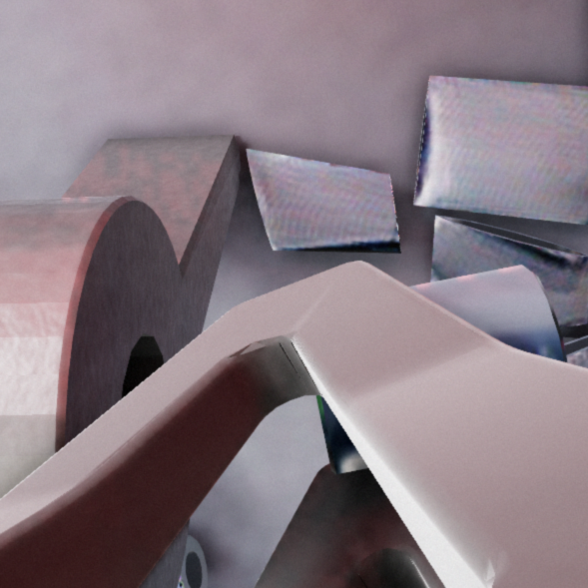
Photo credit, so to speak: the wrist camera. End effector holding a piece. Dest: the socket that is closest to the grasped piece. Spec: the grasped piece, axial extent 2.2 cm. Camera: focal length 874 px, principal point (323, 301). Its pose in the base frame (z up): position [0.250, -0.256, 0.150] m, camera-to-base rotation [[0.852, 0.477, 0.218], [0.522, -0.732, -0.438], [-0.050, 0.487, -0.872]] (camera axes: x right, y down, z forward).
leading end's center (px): (315, 391)
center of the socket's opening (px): (147, 426)
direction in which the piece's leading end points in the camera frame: [-0.98, 0.20, -0.03]
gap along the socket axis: 18.3 mm
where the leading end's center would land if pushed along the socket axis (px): (125, 394)
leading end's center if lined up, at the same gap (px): (321, 424)
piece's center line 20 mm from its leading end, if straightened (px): (528, 388)
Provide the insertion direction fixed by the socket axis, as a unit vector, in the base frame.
[-0.82, -0.57, 0.00]
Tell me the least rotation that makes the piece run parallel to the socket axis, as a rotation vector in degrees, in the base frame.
[6, -8, -6]
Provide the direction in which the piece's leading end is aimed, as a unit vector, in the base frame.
[-0.75, -0.64, 0.17]
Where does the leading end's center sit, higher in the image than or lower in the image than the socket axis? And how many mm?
higher, 3.2 mm
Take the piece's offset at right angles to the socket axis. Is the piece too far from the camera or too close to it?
Too close to the camera, by 7.7 mm.
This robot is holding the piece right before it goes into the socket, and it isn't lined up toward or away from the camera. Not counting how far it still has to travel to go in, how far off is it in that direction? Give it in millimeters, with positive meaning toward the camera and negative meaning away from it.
+7.7 mm
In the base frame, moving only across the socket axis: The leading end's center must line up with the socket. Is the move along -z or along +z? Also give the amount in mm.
-z, 4.3 mm
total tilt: 12°
